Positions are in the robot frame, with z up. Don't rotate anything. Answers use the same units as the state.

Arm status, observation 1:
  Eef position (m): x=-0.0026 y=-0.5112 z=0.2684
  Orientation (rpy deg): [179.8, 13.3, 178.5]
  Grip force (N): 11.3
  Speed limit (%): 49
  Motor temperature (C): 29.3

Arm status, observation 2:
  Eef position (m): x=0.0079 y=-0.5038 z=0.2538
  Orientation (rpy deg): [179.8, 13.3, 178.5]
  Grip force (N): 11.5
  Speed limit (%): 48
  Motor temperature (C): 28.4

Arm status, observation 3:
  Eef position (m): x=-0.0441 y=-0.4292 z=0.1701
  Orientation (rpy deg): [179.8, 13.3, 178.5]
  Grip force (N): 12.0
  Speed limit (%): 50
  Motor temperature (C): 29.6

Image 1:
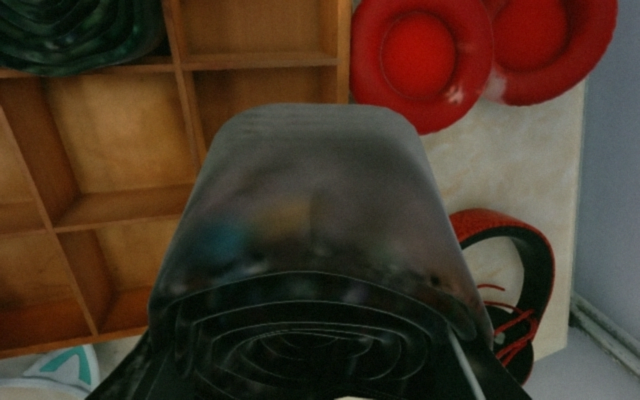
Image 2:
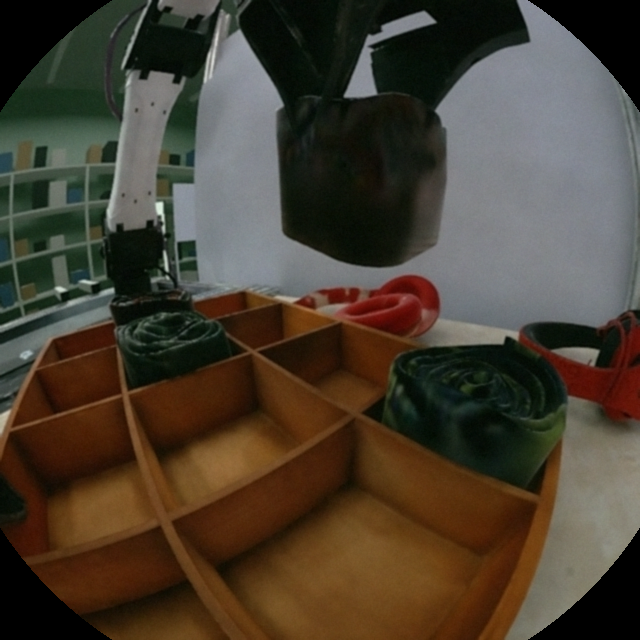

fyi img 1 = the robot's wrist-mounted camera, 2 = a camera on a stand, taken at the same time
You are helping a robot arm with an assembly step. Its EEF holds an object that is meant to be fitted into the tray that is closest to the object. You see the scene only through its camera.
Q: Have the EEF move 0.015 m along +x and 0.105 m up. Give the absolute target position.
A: x=-0.0291 y=-0.4292 z=0.2751
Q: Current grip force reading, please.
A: 12.0 N
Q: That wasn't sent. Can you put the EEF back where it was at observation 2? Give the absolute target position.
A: x=0.0079 y=-0.5038 z=0.2538
